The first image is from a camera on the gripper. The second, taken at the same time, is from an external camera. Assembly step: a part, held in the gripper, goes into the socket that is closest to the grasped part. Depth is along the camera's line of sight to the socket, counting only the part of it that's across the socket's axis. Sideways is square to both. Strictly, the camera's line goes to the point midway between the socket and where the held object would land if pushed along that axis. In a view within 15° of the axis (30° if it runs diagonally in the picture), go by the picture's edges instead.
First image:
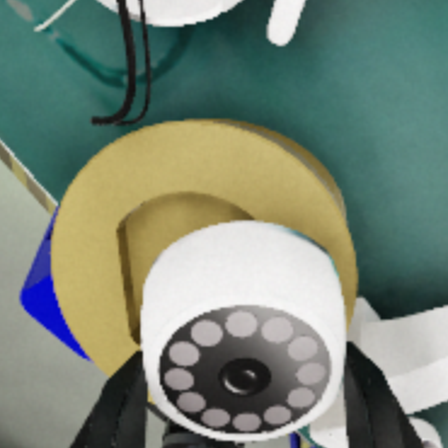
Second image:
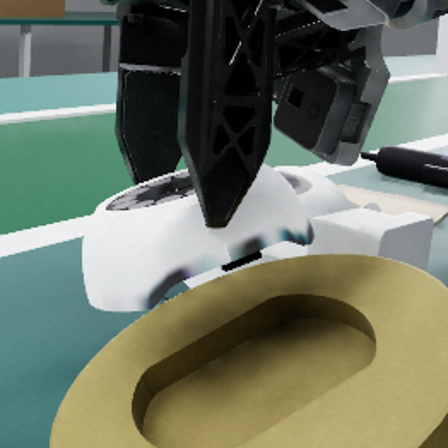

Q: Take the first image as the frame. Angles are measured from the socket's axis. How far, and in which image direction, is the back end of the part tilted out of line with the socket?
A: 11° to the right
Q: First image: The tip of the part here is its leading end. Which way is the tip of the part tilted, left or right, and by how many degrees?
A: Left, 11 degrees
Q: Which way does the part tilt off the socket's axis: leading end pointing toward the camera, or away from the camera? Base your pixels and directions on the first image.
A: toward
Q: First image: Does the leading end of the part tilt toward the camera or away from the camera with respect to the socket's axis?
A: toward
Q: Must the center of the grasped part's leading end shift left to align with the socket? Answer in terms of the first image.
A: yes
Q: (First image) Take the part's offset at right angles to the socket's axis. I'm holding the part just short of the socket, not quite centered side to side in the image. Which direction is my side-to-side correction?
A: Leftward.
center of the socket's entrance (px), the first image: (190, 287)
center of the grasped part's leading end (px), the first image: (244, 326)
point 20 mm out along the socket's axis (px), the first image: (176, 305)
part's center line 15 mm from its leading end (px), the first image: (244, 351)
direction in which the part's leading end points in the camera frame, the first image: [0.11, -0.25, 0.96]
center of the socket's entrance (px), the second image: (250, 366)
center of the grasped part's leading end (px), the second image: (201, 264)
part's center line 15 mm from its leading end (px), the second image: (189, 224)
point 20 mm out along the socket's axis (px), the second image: (231, 314)
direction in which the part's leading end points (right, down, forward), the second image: [0.28, 0.96, 0.05]
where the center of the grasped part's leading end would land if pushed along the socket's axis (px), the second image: (226, 330)
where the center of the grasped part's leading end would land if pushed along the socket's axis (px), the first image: (254, 298)
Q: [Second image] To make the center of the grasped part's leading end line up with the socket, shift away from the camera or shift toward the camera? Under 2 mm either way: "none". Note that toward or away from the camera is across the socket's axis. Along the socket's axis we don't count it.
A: toward
